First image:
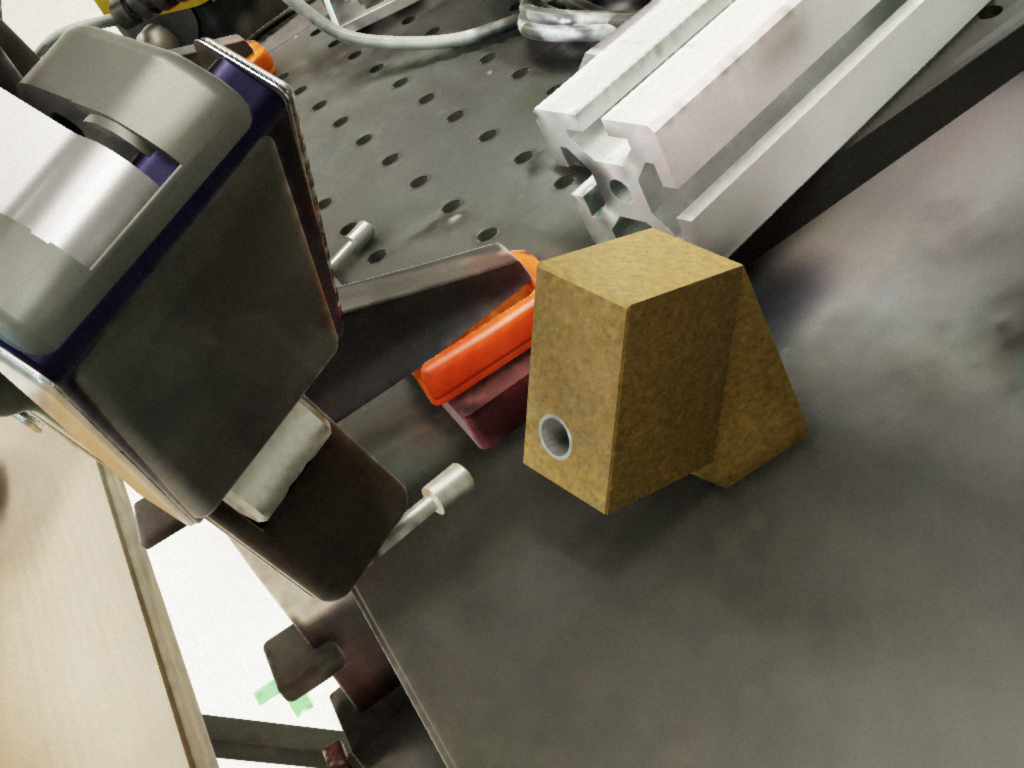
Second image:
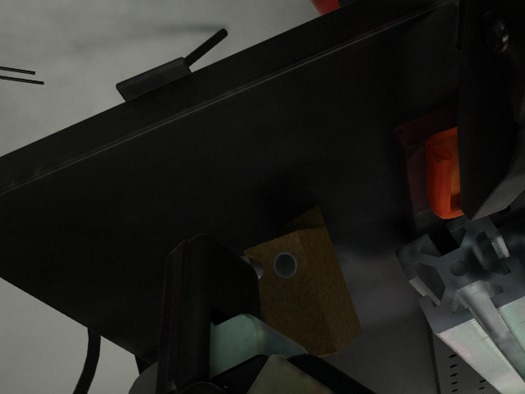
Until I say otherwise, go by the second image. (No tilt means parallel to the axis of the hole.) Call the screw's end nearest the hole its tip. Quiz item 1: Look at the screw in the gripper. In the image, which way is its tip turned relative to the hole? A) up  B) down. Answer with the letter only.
B
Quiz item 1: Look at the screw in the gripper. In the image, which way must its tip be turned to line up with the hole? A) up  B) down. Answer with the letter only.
A
